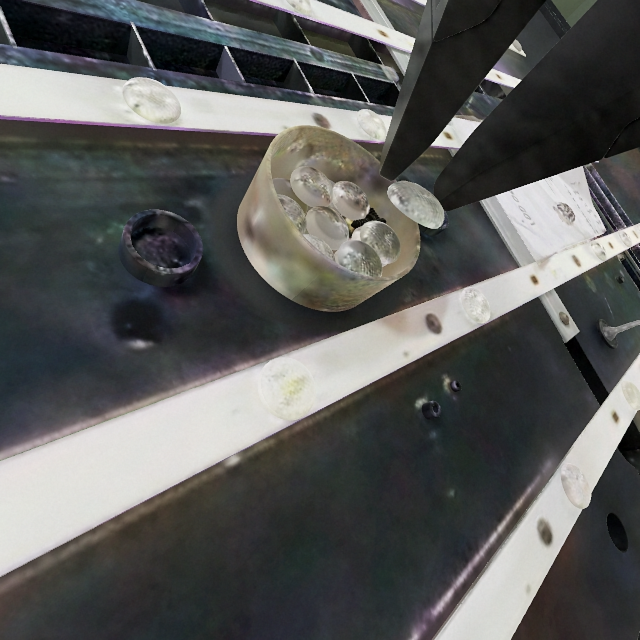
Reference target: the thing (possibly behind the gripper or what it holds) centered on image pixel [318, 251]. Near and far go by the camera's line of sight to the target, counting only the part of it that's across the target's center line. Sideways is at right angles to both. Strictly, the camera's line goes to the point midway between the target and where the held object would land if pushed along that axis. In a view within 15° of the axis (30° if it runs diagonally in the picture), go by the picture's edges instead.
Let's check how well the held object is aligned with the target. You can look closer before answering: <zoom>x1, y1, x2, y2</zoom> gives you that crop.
<zoom>250, 100, 510, 360</zoom>
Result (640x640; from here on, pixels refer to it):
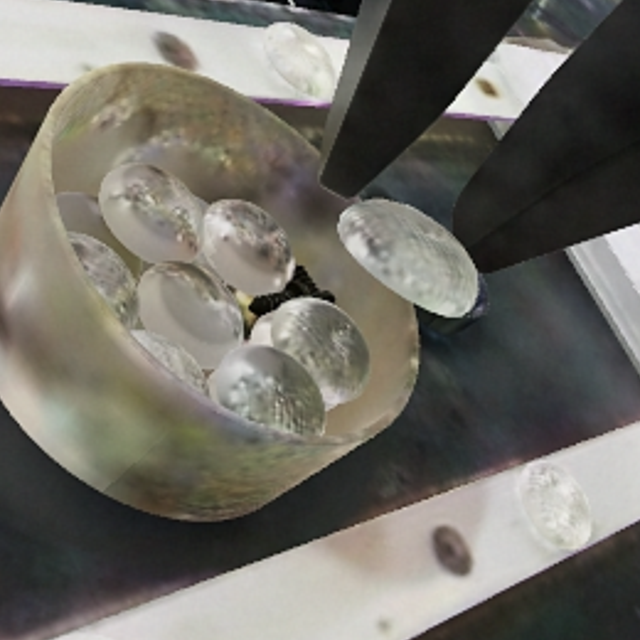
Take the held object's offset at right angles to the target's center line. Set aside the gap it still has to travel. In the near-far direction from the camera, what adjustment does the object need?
Move it nearer the camera.
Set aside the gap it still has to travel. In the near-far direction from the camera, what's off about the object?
It's too far from the camera.
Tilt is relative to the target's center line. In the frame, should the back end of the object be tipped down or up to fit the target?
down
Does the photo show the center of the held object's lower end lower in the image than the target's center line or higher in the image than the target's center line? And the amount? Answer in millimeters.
8.8 mm lower
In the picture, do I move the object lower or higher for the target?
Move it higher in the picture.
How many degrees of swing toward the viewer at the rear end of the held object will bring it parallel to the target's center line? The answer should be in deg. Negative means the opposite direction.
12
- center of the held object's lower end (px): (402, 267)
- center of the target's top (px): (168, 374)
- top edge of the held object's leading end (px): (338, 220)
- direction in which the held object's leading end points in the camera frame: [-0.47, 0.66, 0.59]
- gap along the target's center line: 28.0 mm
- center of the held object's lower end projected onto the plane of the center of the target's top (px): (239, 410)
